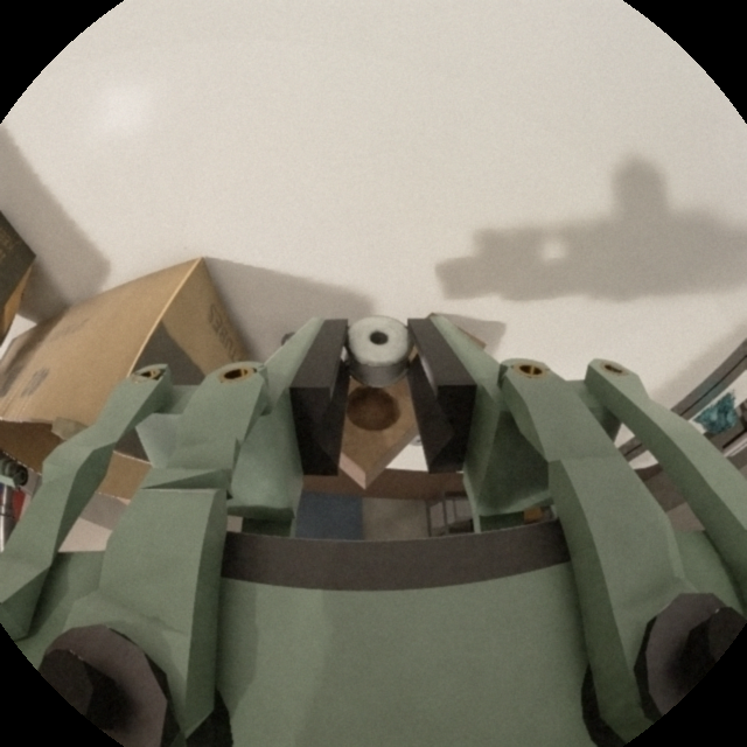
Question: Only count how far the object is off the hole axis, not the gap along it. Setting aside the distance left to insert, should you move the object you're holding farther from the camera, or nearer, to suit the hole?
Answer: Farther
